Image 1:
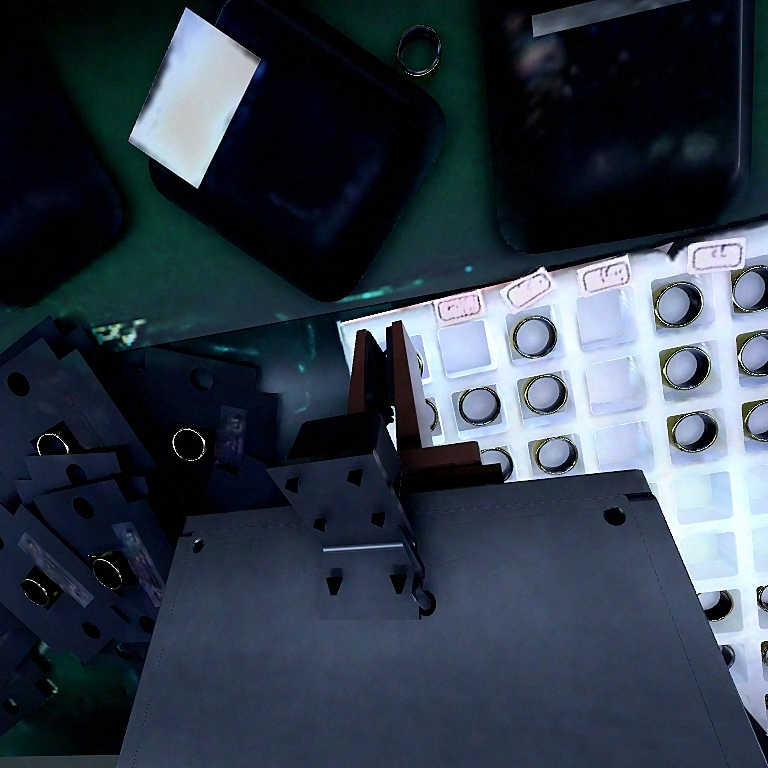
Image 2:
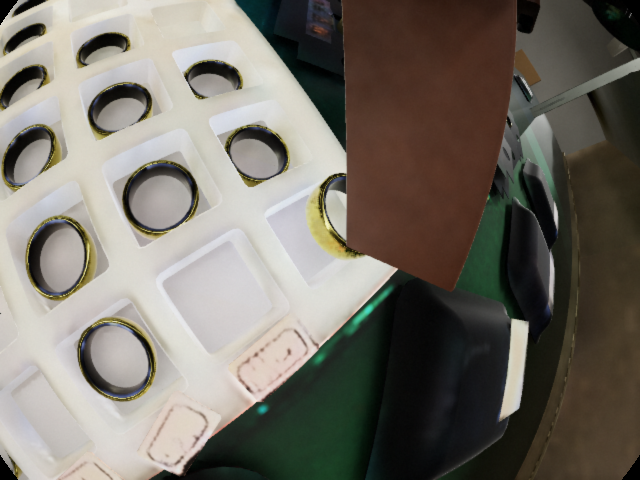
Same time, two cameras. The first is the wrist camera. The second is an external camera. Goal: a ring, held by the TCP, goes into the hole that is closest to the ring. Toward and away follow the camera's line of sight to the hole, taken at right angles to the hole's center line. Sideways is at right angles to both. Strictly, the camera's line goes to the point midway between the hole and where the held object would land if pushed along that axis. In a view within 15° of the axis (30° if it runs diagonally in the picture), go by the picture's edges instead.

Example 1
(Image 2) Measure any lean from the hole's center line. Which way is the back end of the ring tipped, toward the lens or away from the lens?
Away from the lens
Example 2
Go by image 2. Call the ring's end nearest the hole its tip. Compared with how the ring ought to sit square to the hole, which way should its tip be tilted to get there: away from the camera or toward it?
Away from the camera
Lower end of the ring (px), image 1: (401, 365)
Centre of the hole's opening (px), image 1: (402, 363)
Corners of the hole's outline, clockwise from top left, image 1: (373, 344), (421, 333), (432, 381), (384, 391)
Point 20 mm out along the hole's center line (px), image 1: (400, 367)
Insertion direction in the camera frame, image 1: [0.10, -0.17, 0.98]
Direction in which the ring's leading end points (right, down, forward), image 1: [0.18, -0.25, 0.95]
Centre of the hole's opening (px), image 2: (319, 231)
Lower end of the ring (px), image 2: (340, 221)
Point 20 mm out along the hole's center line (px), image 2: (358, 212)
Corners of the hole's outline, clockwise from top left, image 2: (262, 213), (326, 178), (366, 245), (312, 291)
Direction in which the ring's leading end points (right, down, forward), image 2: [-0.53, 0.31, 0.79]
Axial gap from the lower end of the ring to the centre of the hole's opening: 11.7 mm
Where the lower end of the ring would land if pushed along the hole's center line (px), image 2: (320, 230)
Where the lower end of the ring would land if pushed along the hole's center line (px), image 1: (402, 363)
